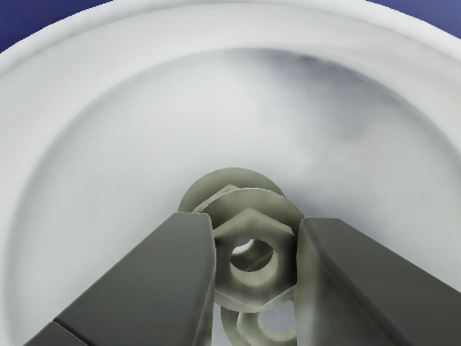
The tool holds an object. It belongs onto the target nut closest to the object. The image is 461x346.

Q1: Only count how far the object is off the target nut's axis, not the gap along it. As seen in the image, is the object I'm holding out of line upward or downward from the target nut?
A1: downward
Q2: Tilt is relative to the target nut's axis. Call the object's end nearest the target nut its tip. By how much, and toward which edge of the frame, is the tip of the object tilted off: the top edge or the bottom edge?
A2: 6° toward the top edge
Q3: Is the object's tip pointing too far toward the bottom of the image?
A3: No
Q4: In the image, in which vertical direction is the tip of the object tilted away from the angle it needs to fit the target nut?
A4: Up
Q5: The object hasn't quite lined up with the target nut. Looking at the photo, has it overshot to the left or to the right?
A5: It has overshot to the right.
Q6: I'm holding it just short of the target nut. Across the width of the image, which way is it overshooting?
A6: To the right.
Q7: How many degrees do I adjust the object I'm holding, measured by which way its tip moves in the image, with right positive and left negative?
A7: 6°
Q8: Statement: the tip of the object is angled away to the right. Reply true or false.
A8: false
